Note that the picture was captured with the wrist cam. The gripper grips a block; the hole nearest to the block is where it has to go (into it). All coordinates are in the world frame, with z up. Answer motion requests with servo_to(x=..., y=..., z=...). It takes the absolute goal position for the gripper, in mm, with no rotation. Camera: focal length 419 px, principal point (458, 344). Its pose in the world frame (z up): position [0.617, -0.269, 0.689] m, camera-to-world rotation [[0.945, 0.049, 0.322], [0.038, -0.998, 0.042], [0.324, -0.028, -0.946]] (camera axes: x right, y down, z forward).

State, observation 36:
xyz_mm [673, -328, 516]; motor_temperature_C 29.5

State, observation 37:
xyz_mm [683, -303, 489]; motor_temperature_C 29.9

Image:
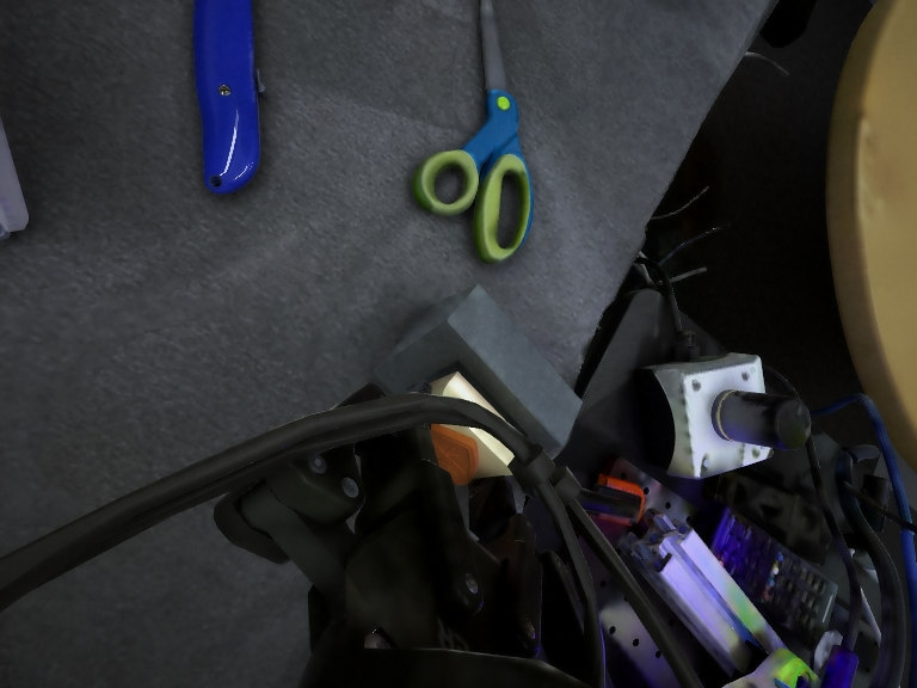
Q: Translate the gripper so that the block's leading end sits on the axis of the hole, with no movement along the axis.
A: servo_to(x=682, y=-305, z=485)
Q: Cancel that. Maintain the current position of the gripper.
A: servo_to(x=683, y=-303, z=489)
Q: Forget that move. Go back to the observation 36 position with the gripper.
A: servo_to(x=673, y=-328, z=516)
